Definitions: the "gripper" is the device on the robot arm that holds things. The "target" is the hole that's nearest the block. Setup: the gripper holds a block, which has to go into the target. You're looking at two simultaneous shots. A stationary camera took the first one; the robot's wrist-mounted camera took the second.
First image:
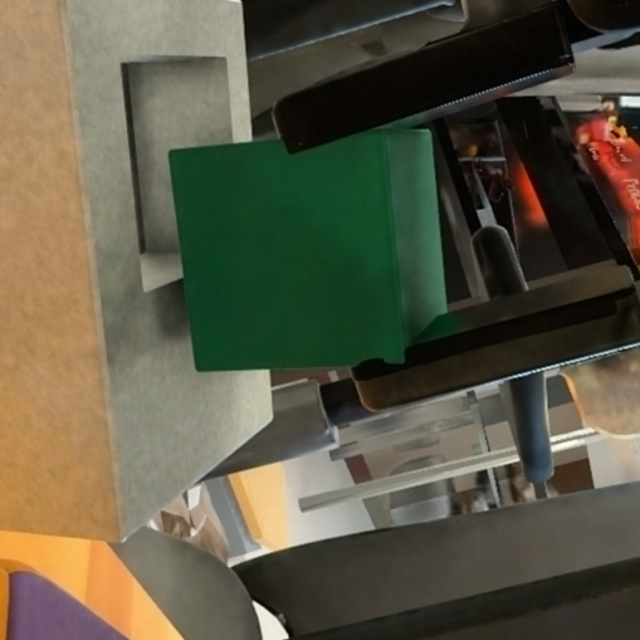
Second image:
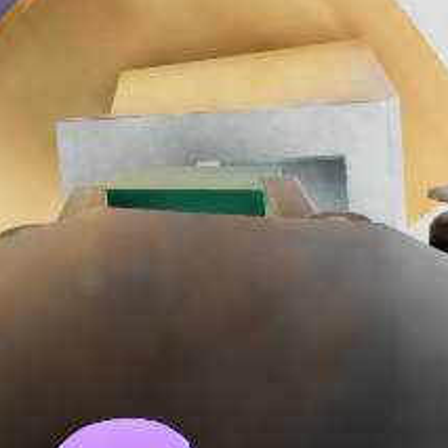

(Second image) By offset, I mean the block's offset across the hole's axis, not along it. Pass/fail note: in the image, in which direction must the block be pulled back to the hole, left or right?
Right

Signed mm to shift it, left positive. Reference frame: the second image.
-12.3 mm

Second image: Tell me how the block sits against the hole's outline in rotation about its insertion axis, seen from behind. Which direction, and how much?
Clockwise, 3 degrees

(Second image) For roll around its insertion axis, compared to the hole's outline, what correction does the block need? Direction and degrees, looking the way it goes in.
Counterclockwise 3°

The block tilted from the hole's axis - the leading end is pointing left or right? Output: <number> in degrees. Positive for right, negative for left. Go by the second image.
-4

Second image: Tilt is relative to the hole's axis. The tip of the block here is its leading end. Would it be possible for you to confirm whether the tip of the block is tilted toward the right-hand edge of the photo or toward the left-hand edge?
It is tilted toward the left-hand edge.

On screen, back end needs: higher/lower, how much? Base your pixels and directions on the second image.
Higher, 3°

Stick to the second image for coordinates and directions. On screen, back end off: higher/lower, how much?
Lower, 3°
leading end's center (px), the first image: (224, 250)
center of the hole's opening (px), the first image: (188, 165)
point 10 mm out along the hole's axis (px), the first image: (251, 164)
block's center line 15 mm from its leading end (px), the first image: (322, 243)
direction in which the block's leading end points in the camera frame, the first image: [-0.97, 0.06, 0.25]
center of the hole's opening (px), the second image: (275, 232)
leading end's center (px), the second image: (210, 236)
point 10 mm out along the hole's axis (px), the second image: (265, 240)
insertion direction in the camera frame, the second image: [0.24, -0.01, 0.97]
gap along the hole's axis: 4.7 mm
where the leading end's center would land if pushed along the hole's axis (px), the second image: (216, 232)
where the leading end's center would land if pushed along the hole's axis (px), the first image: (194, 250)
